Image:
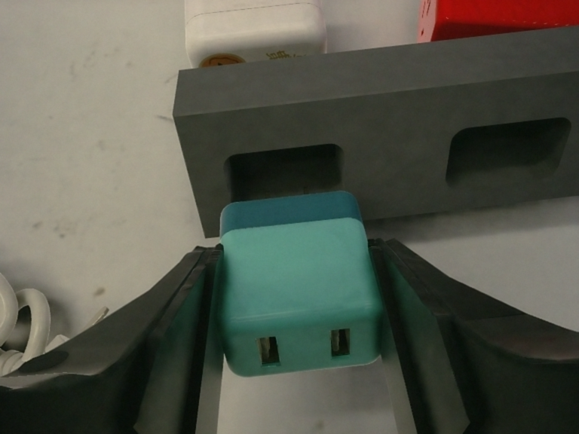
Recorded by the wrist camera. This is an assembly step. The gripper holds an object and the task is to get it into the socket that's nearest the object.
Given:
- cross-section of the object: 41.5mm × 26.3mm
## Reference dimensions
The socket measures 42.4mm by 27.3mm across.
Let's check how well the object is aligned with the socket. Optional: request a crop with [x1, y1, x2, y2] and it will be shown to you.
[70, 104, 400, 434]
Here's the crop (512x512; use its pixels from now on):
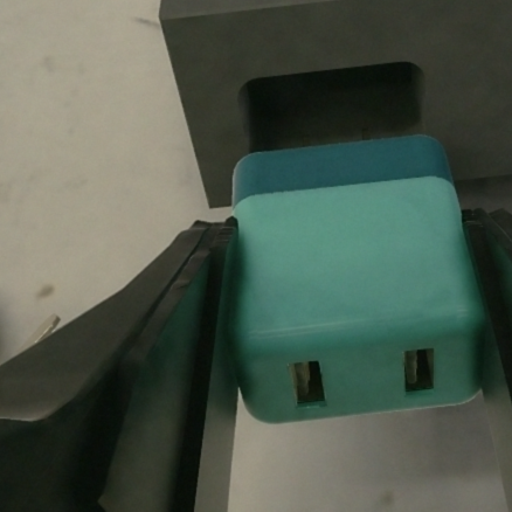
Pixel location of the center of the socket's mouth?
(334, 118)
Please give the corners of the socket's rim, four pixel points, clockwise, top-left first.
(233, 80), (425, 58), (426, 151), (252, 171)
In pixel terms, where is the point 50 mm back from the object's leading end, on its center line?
(356, 321)
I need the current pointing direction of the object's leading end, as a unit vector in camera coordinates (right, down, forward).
[-0.07, -0.67, 0.74]
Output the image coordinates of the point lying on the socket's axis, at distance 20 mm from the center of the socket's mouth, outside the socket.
(341, 176)
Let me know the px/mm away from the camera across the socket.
3.4
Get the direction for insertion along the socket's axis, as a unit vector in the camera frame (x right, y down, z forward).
[-0.08, -0.67, 0.74]
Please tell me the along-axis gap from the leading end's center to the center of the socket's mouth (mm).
12.1 mm
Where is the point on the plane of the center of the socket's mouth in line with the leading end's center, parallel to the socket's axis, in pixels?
(332, 103)
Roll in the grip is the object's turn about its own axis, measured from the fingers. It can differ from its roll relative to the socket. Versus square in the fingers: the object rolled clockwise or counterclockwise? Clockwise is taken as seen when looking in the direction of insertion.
counterclockwise
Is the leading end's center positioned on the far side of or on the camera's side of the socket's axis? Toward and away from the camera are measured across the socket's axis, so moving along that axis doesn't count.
camera's side
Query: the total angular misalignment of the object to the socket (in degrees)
1°
